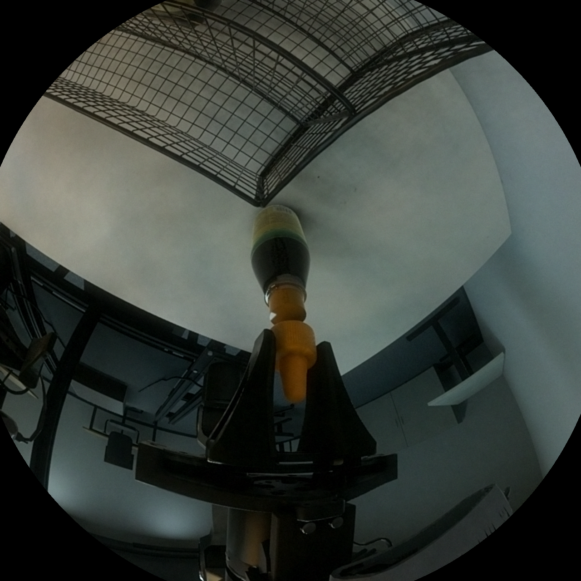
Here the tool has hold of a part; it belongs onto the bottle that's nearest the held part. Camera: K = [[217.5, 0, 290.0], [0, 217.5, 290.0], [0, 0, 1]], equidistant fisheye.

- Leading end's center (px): (290, 336)
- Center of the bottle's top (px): (288, 316)
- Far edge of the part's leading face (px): (292, 350)
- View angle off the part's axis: 50°
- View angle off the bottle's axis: 49°
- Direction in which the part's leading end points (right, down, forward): [-0.06, -0.61, 0.79]
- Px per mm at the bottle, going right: 1.5
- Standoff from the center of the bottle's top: 13.6 mm
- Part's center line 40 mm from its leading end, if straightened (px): (298, 393)
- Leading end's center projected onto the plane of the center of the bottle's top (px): (288, 320)
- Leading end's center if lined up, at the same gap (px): (290, 332)
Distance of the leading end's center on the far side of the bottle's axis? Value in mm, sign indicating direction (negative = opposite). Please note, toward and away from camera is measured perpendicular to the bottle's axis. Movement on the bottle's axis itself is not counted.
4.5
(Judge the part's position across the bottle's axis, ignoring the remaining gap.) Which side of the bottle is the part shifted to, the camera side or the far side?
The far side, 4.5 mm.
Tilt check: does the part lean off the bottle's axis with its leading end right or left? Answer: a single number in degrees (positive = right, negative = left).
2
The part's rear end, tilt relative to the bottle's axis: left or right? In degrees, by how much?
Left, 2°
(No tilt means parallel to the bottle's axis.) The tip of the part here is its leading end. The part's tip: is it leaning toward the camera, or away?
away
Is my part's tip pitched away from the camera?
Yes.
